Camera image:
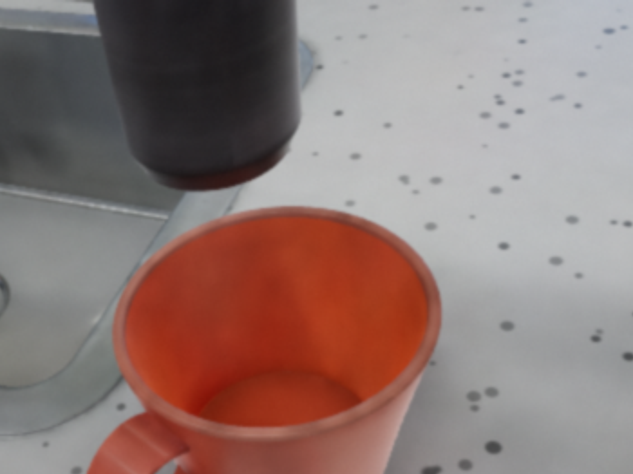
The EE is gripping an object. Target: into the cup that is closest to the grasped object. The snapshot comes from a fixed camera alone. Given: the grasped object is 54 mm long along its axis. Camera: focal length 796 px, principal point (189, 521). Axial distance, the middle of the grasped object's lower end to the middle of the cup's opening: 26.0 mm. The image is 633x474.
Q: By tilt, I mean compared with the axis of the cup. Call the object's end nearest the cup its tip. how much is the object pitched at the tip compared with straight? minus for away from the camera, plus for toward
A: +2.9°

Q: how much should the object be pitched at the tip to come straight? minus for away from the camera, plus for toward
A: -2.9°

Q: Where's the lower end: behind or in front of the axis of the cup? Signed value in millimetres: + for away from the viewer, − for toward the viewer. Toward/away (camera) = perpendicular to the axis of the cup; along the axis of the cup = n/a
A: 9

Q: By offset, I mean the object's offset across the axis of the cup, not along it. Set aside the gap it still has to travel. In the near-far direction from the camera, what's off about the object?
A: It's too far from the camera.

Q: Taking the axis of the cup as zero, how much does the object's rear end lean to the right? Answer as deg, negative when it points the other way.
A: -0.9

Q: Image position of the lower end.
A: (215, 147)

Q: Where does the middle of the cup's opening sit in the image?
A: (271, 308)

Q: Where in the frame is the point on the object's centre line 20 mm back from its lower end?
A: (196, 9)

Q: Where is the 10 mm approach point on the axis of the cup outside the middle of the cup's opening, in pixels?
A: (268, 262)

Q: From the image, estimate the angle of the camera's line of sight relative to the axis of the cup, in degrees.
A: 47.6 deg

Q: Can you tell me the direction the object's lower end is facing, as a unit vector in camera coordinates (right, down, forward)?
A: [0.16, 0.58, 0.80]

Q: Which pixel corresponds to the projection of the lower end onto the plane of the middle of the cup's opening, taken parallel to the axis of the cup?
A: (231, 278)

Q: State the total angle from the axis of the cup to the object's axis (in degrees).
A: 3.0 deg
